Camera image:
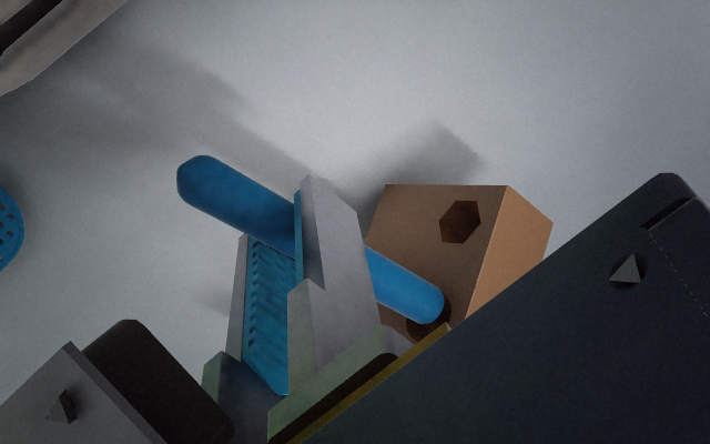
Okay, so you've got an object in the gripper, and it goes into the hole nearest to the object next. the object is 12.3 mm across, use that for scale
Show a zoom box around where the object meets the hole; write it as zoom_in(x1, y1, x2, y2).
zoom_in(350, 240, 480, 370)
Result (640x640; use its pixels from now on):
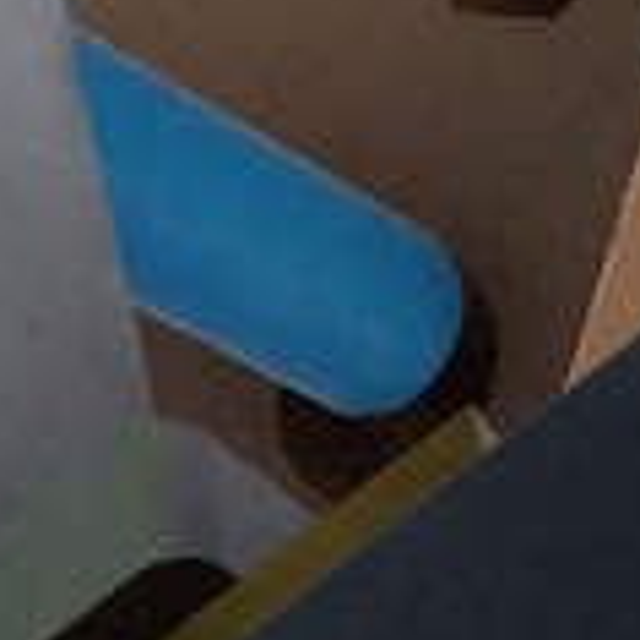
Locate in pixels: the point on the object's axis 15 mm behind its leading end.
(235, 240)
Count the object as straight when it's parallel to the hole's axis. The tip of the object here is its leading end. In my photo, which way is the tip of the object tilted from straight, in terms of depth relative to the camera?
Away from the camera
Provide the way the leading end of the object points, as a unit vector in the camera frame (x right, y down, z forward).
[0.64, 0.39, 0.66]
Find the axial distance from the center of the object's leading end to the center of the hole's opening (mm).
1.1
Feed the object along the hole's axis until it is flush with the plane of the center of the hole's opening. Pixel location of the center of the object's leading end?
(393, 328)
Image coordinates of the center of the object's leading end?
(383, 322)
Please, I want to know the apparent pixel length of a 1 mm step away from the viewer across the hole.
12.0
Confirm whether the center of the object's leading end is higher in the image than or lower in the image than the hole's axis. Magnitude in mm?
2.8 mm higher
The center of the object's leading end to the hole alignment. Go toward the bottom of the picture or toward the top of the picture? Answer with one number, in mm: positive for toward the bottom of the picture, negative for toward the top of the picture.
+2.8
